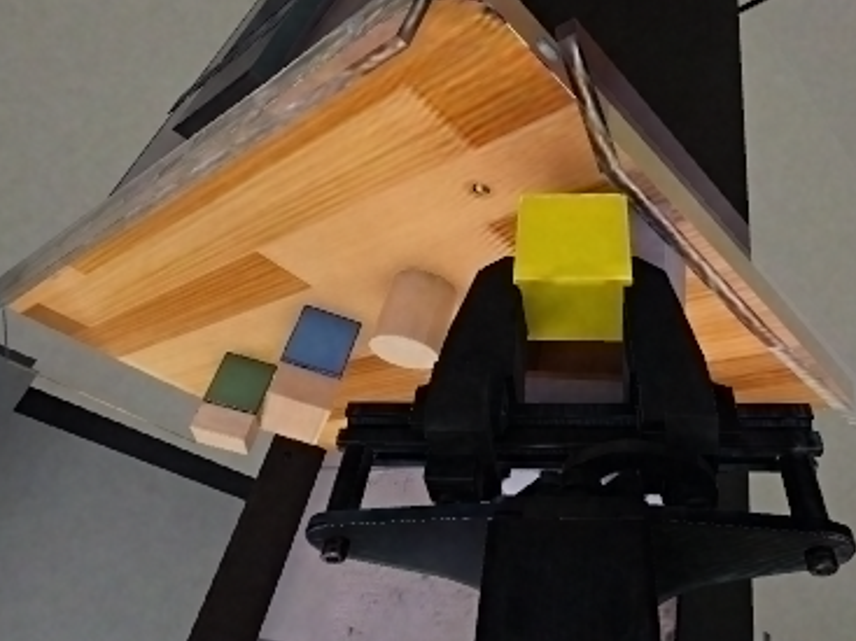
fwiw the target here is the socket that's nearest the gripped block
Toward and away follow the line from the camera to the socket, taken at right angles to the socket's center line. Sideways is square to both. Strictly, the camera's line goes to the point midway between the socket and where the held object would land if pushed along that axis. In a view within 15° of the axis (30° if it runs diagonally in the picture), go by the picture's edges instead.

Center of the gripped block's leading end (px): [574, 297]
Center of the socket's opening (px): [577, 318]
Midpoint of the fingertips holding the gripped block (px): [573, 288]
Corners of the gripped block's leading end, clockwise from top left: [527, 256], [623, 255], [629, 343], [521, 343]
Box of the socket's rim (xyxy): [514, 268, 638, 374]
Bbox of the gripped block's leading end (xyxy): [521, 255, 629, 343]
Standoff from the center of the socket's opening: 4.8 mm
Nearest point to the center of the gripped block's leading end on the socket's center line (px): [573, 309]
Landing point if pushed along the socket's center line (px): [579, 305]

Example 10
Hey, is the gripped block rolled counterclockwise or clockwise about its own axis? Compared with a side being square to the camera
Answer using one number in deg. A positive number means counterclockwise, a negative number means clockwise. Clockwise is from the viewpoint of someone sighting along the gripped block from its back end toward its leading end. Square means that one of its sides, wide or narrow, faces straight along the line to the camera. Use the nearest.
-3

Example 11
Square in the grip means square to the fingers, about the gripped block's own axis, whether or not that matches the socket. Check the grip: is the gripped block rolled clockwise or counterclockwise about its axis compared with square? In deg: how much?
0°

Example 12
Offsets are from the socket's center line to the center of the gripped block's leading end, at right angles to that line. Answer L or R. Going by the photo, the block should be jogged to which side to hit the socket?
L

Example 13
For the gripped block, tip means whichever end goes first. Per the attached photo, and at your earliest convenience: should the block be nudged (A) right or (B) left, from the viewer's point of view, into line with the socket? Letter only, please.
B

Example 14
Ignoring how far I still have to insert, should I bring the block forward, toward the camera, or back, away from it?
I should bring it forward.

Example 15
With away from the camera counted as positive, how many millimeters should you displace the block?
-3.6 mm

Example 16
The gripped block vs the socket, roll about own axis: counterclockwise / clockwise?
Counterclockwise
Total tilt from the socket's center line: 13°
